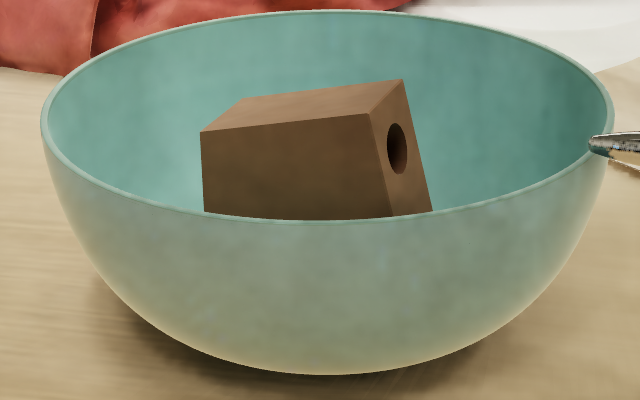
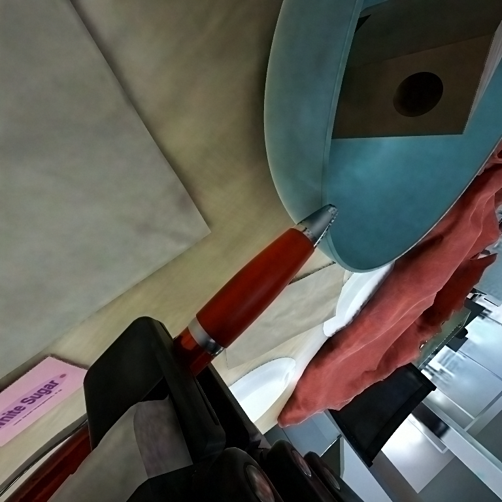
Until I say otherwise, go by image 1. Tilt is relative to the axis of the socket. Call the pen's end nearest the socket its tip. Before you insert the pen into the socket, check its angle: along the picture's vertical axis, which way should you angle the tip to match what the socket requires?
Down

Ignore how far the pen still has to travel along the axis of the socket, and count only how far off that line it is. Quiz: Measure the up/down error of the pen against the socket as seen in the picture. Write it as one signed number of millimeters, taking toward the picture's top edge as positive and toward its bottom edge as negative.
-4 mm

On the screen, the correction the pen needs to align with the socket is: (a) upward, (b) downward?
(a) upward

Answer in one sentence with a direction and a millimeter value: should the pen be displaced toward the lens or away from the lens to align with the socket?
It should be displaced 4 mm toward the lens.
